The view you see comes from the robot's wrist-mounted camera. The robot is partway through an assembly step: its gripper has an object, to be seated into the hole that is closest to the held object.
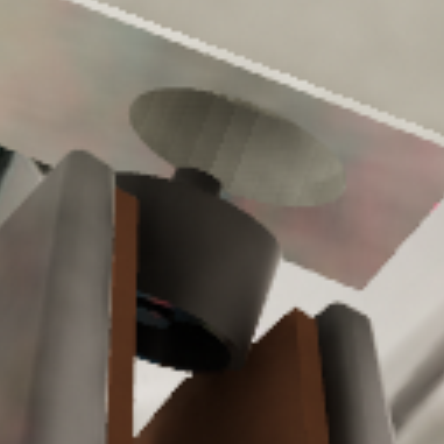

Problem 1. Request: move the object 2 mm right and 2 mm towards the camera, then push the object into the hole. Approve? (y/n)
Yes. It's already straight, so go ahead.
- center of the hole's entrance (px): [235, 149]
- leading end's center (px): [198, 179]
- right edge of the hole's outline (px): [344, 191]
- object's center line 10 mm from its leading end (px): [155, 293]
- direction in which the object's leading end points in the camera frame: [0.38, -0.85, 0.35]
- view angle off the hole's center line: 66.2°
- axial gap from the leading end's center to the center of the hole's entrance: 3 mm
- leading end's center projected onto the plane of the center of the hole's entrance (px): [209, 150]
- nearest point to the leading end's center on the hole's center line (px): [223, 179]
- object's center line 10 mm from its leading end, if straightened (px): [153, 292]
